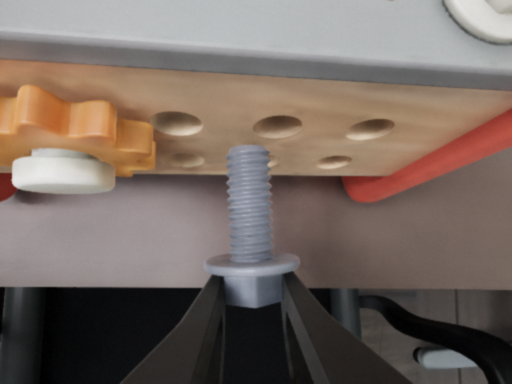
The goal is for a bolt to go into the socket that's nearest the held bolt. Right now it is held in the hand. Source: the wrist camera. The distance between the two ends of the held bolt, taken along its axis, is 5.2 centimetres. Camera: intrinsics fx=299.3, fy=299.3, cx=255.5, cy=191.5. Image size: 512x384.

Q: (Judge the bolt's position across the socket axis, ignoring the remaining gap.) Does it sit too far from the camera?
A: Yes.

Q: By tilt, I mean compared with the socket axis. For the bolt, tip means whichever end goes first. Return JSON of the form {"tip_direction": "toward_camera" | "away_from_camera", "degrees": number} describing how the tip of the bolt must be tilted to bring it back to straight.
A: {"tip_direction": "away_from_camera", "degrees": 12}

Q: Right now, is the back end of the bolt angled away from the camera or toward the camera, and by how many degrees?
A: Away from the camera, 12 degrees

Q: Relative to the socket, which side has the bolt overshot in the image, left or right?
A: Left

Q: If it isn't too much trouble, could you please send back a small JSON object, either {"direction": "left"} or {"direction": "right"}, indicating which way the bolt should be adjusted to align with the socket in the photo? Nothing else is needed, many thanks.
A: {"direction": "right"}

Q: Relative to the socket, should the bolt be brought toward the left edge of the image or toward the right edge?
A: It should be brought toward the right edge.
